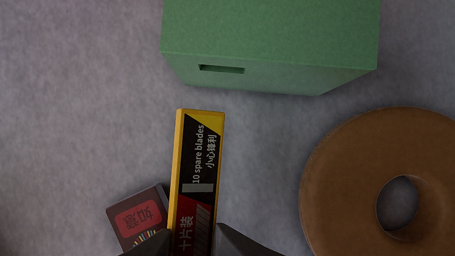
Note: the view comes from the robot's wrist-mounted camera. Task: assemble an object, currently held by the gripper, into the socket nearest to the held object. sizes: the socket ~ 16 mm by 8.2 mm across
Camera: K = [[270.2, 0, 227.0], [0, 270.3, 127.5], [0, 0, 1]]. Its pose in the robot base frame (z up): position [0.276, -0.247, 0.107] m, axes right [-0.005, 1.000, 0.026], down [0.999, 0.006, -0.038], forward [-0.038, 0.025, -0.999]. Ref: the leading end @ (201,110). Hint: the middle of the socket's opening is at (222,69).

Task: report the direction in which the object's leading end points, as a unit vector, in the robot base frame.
[-1.00, 0.08, 0.06]

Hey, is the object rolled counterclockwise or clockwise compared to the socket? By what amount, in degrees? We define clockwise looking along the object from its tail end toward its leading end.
22° clockwise

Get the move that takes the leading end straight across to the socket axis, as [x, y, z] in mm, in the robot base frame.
[0.5, 6.0, -0.5]

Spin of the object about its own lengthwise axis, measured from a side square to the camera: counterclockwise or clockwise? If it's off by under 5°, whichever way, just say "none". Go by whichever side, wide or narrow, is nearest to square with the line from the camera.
Clockwise

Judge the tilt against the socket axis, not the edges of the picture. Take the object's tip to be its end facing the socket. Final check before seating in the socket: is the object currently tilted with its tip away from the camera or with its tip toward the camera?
It is tilted with its tip 4° toward the camera.

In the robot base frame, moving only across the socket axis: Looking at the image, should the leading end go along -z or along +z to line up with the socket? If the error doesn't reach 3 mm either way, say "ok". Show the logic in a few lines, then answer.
Move right ≈ 6.0 mm, along [0.08, 1.00, -0.05]
Move to the far side ≈ 0.2 mm, along [0.00, -0.05, -1.00]
z: 6.0 × -0.05 + 0.2 × -1.0 = -0.5 mm
=> ok

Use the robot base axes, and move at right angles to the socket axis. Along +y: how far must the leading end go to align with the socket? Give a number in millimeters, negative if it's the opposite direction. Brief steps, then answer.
Move right ≈ 6.0 mm, along [0.08, 1.00, -0.05]
Move to the far side ≈ 0.2 mm, along [0.00, -0.05, -1.00]
y: 6.0 × 1.0 + 0.2 × -0.05 = 6.0 mm
=> 6.0

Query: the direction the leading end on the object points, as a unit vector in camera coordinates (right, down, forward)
[0.08, -1.00, -0.02]

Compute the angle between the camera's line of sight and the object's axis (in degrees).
88

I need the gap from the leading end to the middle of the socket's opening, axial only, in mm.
14.5

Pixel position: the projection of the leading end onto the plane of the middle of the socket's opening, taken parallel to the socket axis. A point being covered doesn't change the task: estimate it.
(204,67)
